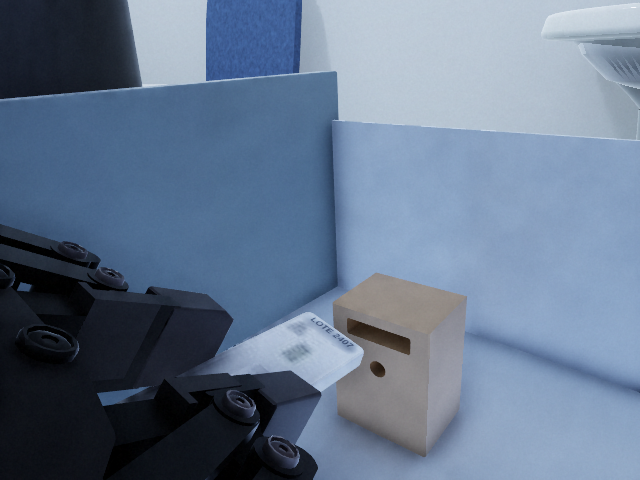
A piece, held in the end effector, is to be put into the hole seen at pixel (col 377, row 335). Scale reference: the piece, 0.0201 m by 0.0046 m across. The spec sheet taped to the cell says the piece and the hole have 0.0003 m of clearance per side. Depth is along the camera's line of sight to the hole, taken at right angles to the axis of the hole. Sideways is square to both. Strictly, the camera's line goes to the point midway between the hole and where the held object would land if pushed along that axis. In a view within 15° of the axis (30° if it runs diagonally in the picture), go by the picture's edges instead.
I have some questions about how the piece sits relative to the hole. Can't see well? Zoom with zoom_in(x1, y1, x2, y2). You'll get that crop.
zoom_in(220, 250, 440, 470)
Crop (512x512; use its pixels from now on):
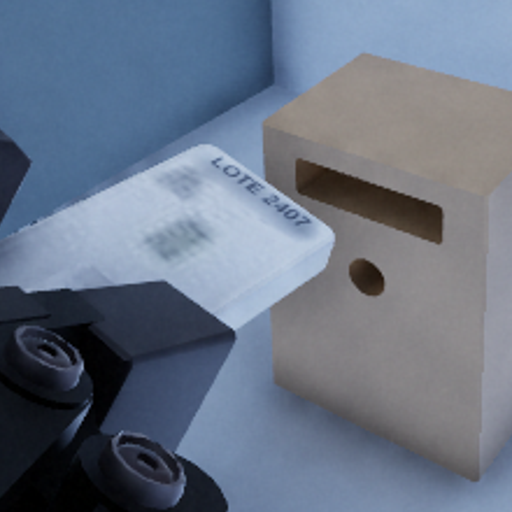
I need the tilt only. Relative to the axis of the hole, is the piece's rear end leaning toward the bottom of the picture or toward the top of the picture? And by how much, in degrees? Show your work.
Leading end at [268, 200]
20 mm back along its center line: [144, 271]
If it were straight, that would be at [150, 291]
The difference has a component of 19.4 px toward the top of the picture
At about 10.11 px/mm, that's 19.4 / 10.11 = 1.9 mm
Its rear end leans asin(1.9 / 20) = 5° that way, so its leading end points toward the bottom of the picture
Answer: Up, 5 degrees
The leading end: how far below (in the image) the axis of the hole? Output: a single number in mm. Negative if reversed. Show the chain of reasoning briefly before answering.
Leading end at [268, 200], hole at [366, 199]
Gap along the axis ≈ 12.9 mm
Pushed straight in, it lands at [330, 151]
Its miss has a component of 59.8 px toward the top of the picture
Scale that way ≈ 8.41 px/mm
Offset = 59.8 / 8.41 = 7.1 mm
Answer: -7.1
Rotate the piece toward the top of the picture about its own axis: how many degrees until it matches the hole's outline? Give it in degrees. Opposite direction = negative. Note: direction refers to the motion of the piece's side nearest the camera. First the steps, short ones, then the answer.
Across its leading end, its midline runs from [204, 154] to [336, 249]
Matched to the hole, that would run from [202, 173] to [340, 229]
So it's rolled about 15° toward the bottom of the picture
Answer: 15
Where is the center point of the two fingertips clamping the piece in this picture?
[70, 291]
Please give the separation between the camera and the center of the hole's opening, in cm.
13.8 cm
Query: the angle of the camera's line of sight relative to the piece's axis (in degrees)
45 degrees
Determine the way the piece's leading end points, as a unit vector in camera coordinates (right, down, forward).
[0.64, -0.21, 0.74]
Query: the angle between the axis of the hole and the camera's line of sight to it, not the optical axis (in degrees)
44 degrees
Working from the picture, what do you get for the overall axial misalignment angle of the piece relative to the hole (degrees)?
6 degrees
